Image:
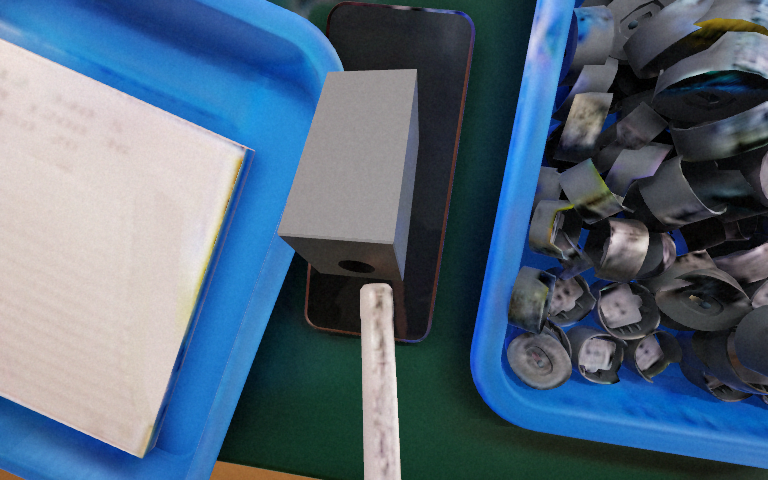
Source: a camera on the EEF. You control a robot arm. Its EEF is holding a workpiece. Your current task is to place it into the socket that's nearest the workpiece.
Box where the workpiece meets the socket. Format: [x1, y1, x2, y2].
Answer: [280, 230, 490, 440]
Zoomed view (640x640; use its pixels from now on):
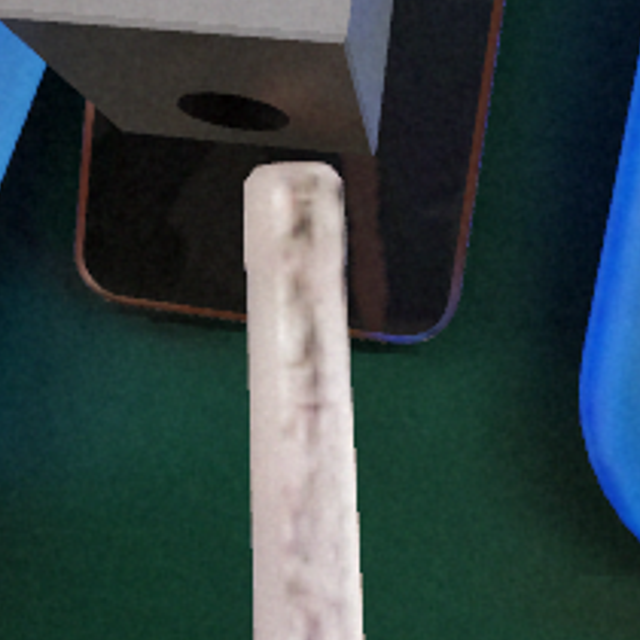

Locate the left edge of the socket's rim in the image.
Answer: (175, 103)

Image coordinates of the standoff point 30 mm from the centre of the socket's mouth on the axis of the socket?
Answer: (169, 457)

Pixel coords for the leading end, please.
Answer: (292, 167)

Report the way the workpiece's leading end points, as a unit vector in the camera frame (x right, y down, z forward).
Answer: [-0.04, -0.96, 0.27]

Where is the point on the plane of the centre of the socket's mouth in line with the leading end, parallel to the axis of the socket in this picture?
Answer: (299, 117)

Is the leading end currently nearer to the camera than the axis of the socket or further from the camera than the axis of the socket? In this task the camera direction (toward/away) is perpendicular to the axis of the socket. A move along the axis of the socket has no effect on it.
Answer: nearer

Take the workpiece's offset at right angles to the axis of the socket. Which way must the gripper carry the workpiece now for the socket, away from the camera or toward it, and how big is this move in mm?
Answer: Away from the camera, 2.1 mm.

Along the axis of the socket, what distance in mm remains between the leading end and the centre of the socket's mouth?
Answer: 4.8 mm

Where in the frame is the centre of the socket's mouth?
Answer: (233, 112)

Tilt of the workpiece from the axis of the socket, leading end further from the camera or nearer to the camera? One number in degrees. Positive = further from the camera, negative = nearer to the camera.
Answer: -6

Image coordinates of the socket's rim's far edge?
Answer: (232, 128)

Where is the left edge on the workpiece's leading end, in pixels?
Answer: (243, 168)
